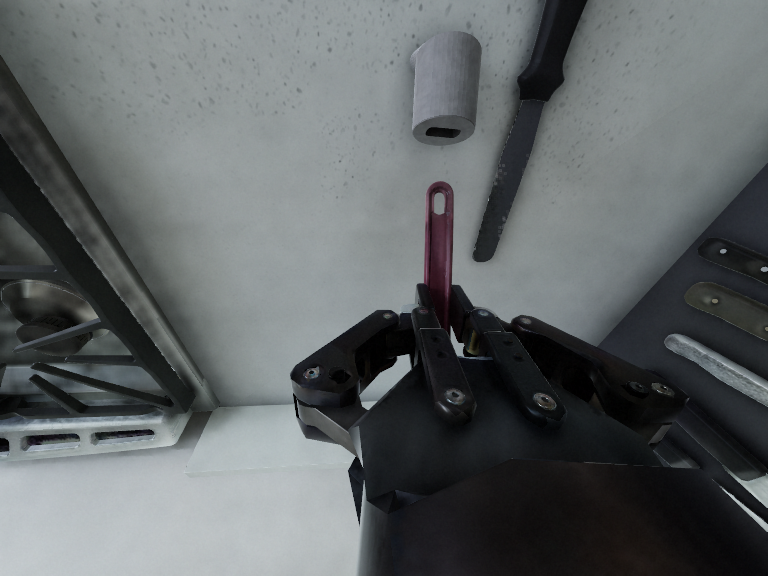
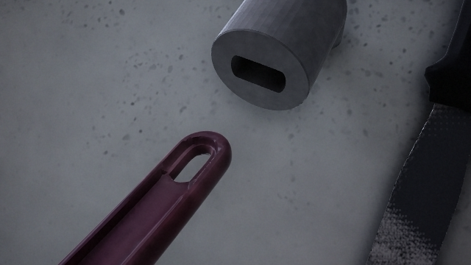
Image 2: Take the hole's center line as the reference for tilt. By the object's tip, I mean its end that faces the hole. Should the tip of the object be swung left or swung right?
It should be swung left.
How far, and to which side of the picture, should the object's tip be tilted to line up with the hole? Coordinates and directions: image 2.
6.8° to the left
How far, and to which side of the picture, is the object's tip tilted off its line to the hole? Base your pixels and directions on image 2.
6.8° to the right
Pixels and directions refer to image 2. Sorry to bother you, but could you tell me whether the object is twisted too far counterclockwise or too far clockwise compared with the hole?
Counterclockwise
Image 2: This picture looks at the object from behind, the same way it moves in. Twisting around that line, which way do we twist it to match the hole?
Clockwise.
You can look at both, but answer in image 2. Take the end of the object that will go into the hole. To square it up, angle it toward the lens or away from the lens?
Toward the lens
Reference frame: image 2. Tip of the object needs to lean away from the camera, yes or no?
No
